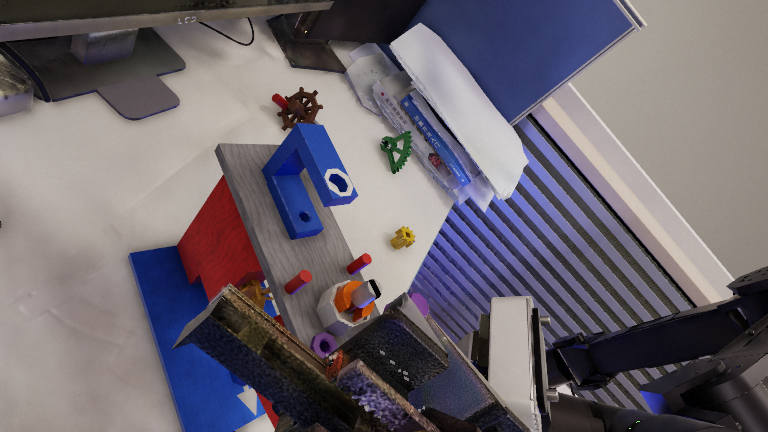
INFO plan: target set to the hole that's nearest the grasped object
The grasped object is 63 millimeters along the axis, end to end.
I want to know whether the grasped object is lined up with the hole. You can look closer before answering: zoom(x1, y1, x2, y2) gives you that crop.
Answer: zoom(300, 290, 400, 390)
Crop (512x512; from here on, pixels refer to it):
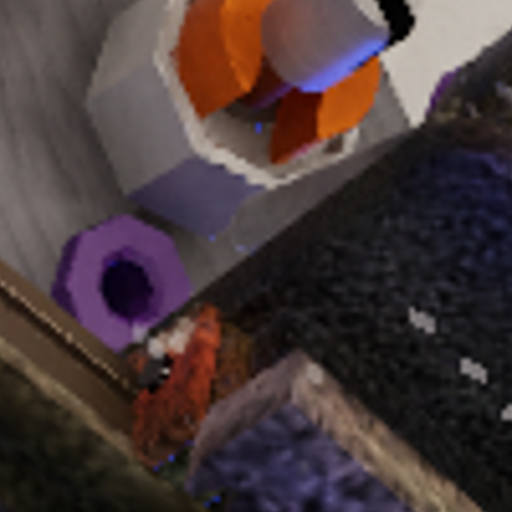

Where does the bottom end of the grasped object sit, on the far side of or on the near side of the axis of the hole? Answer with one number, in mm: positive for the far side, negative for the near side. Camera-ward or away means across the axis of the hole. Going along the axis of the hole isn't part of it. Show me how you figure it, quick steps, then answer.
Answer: Leading end at (240, 233), hole at (131, 286)
Gap along the axis ≈ 27.9 mm
Pushed straight in, it lands at (119, 299)
Its miss has a component of 16.2 px to the near side
Scale that way ≈ 6.58 px/mm
Offset = 16.2 / 6.58 = 2.5 mm
Answer: -2.5

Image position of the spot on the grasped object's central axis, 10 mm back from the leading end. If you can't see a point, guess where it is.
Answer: (291, 212)

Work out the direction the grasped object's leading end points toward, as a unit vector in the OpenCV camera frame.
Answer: [-0.66, 0.43, 0.62]

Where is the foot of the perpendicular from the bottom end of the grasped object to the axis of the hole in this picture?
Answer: (252, 220)
